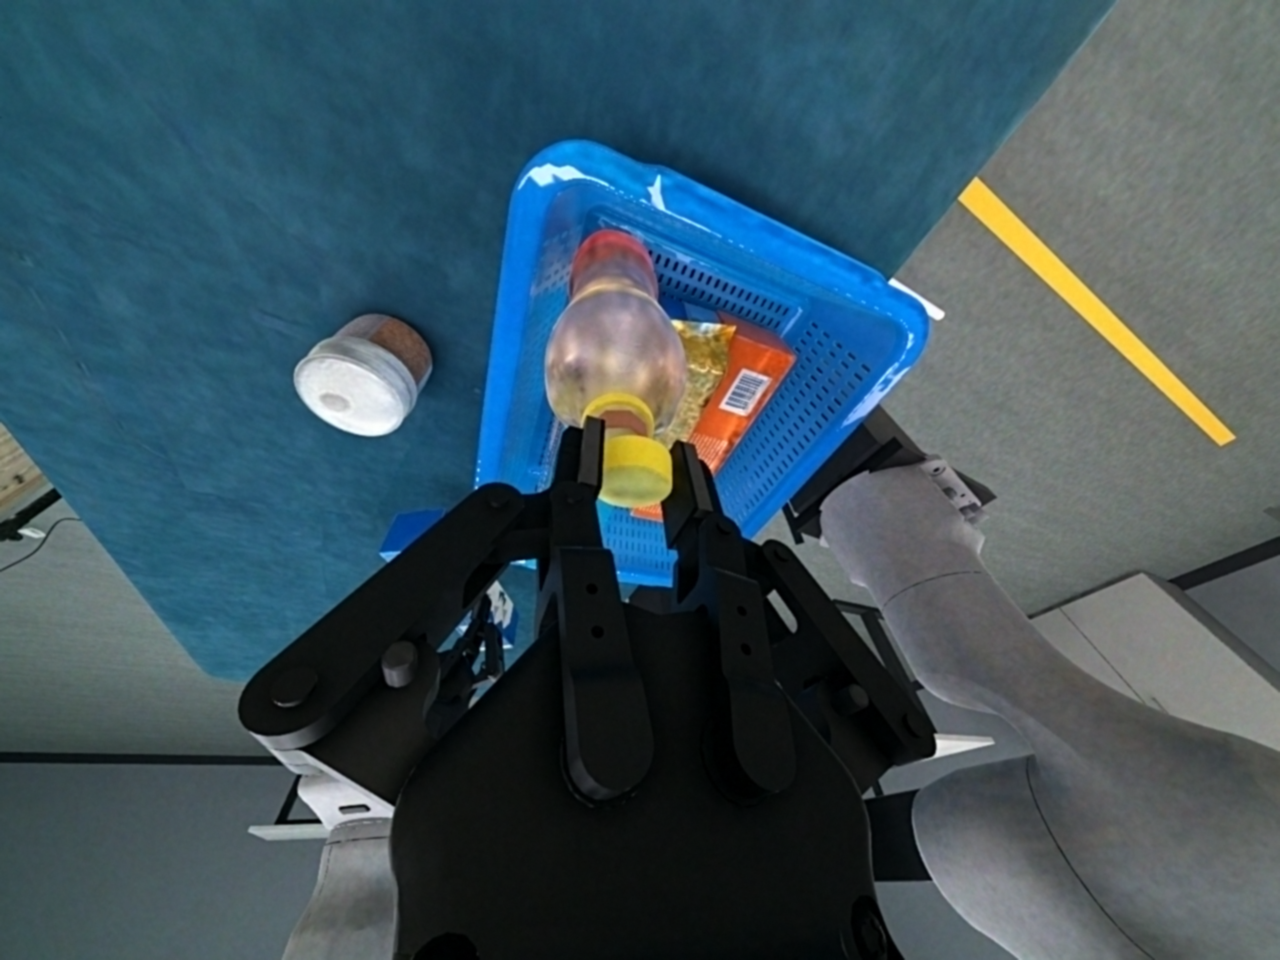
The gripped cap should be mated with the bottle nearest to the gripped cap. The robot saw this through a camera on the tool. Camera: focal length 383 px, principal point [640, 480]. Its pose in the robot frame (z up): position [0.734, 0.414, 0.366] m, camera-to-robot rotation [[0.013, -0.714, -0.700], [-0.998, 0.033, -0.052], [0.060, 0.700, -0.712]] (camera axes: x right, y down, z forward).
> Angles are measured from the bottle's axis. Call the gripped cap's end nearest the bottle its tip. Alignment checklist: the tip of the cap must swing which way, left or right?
left
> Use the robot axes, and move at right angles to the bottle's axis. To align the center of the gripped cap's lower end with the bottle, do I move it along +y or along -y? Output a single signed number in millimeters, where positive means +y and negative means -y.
5.1
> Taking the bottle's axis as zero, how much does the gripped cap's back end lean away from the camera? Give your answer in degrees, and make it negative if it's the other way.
12.9
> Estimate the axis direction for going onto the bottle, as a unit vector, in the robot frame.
[0.00, 0.00, -1.00]
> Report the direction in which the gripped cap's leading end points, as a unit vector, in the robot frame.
[0.22, -0.08, -0.97]
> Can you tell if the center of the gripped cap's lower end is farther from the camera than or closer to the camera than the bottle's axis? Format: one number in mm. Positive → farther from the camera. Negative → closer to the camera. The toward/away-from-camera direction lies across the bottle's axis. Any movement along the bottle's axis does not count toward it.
-0.5
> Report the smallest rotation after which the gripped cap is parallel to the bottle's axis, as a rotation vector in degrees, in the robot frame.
[5, 13, 0]
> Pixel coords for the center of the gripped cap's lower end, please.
[632, 458]
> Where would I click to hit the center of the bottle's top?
[618, 448]
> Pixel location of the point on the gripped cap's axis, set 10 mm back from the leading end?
[631, 480]
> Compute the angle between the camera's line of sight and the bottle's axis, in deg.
39.7°
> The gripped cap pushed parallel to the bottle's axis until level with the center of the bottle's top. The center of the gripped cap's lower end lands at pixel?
[631, 447]
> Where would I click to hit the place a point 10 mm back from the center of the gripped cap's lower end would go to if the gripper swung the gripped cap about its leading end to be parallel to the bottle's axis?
[633, 476]
